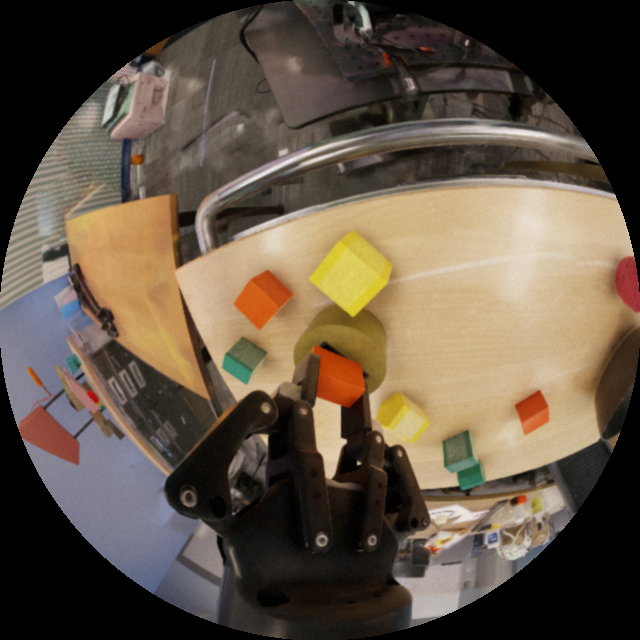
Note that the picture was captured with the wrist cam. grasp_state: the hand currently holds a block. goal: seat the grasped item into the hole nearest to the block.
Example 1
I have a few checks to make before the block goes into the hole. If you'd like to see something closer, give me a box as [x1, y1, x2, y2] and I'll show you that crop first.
[260, 290, 390, 420]
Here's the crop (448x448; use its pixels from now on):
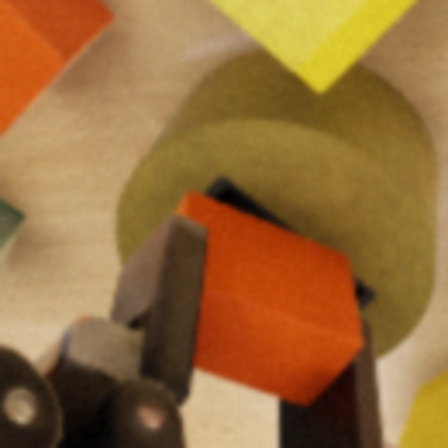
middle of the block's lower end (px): (250, 252)
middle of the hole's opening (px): (269, 267)
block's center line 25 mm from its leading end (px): (248, 342)
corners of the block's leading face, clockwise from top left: (189, 186), (350, 254), (304, 309), (150, 249)
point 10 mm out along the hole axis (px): (258, 297)
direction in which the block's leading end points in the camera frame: [0.06, -0.50, 0.86]
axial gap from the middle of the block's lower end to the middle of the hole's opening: 4.7 mm
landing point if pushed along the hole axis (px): (255, 239)
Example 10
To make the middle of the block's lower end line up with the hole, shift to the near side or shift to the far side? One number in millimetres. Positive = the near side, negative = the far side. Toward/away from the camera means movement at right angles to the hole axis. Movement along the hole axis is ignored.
-6.1
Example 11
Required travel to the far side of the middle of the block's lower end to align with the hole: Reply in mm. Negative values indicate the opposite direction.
6.1
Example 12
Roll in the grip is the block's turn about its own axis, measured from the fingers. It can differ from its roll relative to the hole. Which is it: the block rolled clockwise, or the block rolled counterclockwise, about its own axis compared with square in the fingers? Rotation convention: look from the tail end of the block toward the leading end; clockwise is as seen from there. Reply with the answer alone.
counterclockwise
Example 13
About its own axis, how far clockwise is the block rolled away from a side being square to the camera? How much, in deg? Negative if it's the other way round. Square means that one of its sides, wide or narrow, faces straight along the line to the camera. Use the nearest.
27
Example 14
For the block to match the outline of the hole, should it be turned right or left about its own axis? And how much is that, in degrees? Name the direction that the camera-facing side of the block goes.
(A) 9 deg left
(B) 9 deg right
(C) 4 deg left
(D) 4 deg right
B
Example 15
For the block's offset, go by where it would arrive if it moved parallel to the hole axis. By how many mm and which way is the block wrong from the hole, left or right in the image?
4.7 mm left
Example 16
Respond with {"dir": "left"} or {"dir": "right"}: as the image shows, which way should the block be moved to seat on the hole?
{"dir": "right"}
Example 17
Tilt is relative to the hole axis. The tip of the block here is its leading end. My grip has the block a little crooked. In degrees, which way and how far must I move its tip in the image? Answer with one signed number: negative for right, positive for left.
-13°
